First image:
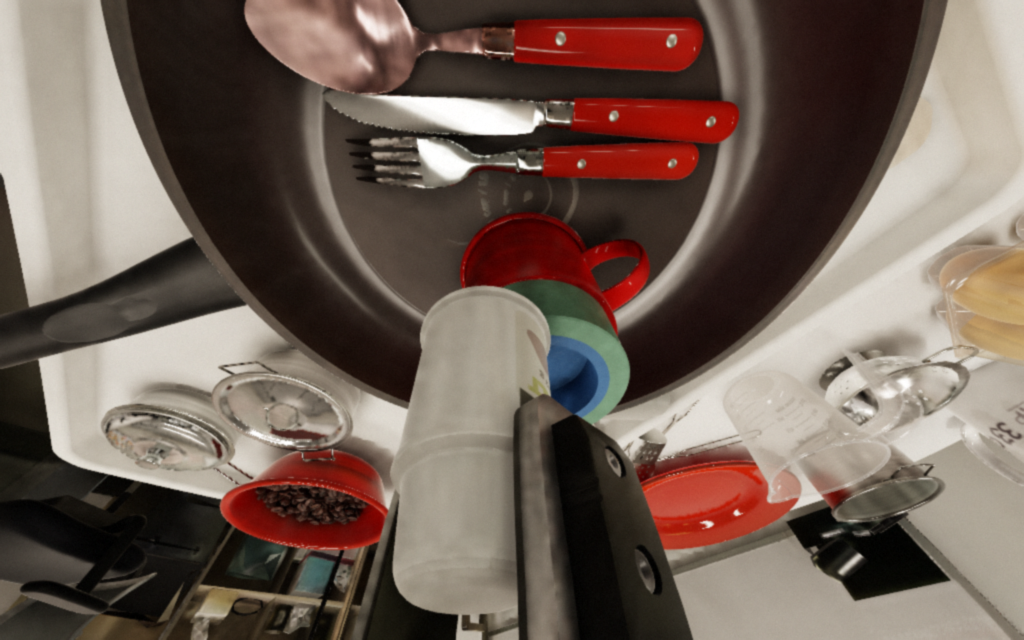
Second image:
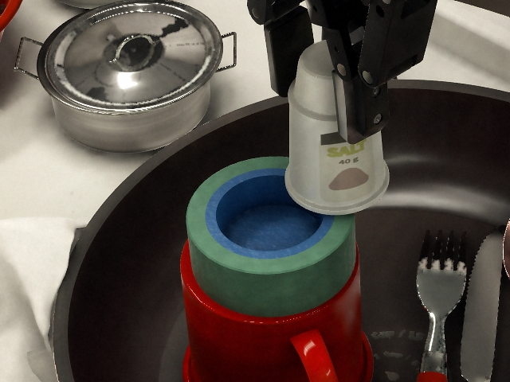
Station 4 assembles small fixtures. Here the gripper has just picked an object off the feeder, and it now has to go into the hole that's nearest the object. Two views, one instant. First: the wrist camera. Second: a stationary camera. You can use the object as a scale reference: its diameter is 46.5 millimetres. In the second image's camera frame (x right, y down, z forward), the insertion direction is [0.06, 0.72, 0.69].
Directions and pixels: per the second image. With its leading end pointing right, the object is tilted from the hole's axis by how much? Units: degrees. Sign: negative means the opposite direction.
0.1

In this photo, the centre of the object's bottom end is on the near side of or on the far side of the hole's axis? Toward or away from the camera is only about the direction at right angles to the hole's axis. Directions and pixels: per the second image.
far side

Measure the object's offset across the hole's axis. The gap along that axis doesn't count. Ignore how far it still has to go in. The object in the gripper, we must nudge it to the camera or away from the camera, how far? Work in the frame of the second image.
To the camera, 17.2 mm.
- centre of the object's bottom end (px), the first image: (486, 340)
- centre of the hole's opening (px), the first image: (541, 388)
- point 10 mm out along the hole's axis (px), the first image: (544, 407)
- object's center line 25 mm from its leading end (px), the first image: (482, 394)
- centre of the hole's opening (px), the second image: (269, 212)
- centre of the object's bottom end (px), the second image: (337, 179)
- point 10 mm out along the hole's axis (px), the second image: (268, 195)
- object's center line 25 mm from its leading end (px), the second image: (335, 137)
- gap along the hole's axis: 1.2 mm
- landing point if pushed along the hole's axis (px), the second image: (337, 181)
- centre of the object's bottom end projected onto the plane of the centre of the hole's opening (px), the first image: (486, 338)
